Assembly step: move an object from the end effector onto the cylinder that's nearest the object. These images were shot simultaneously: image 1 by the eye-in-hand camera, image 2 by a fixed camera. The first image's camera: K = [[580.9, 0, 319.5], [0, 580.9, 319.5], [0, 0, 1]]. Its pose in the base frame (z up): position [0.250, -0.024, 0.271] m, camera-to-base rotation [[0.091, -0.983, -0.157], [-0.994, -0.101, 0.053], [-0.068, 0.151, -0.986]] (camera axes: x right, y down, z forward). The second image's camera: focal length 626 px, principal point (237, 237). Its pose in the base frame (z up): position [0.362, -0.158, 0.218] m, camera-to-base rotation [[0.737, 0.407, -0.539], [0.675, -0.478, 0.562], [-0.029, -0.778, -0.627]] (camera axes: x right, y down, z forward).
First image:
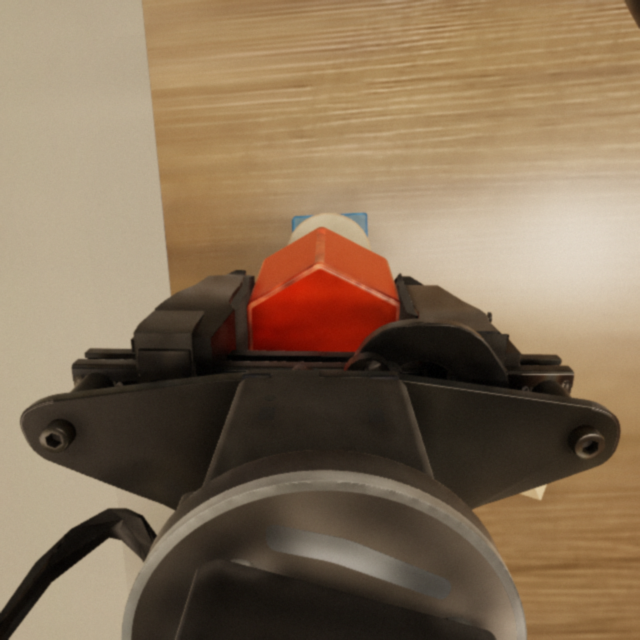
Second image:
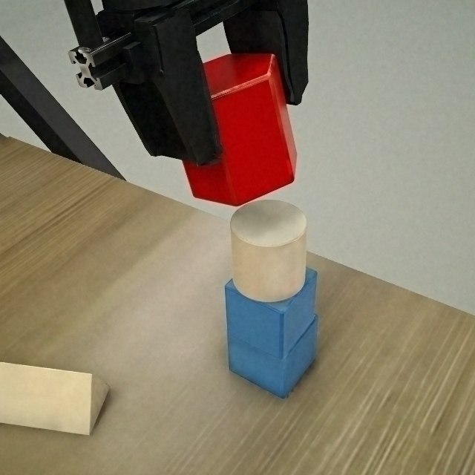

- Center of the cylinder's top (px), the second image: (268, 221)
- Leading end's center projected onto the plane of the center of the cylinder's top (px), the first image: (327, 287)
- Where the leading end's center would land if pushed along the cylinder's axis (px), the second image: (247, 211)
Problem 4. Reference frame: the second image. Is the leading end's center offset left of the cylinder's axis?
Yes
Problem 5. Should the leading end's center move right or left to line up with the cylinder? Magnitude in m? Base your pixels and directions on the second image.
0.0083 m right
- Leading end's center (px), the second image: (246, 177)
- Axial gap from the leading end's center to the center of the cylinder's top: 0.0158 m
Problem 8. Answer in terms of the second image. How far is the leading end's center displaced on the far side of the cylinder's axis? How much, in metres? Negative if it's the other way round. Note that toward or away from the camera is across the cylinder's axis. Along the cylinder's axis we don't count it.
0.0063
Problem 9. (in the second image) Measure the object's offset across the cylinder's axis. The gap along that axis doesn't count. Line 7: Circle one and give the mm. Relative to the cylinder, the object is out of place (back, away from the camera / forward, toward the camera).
Back, away from the camera, 6.3 mm
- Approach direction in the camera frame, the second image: [0.03, 0.78, 0.63]
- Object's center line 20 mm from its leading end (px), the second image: (233, 127)
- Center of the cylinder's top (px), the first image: (328, 256)
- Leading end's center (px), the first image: (324, 292)
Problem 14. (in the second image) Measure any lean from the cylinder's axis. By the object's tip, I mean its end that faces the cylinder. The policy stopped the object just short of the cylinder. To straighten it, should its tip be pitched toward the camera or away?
Its tip should be pitched away from the camera.
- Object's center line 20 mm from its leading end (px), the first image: (323, 316)
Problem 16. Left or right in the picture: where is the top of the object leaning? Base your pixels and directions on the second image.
Left
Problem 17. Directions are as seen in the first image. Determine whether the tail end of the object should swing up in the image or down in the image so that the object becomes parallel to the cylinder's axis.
Up
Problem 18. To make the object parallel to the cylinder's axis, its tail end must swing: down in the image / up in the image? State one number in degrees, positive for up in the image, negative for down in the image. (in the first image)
13
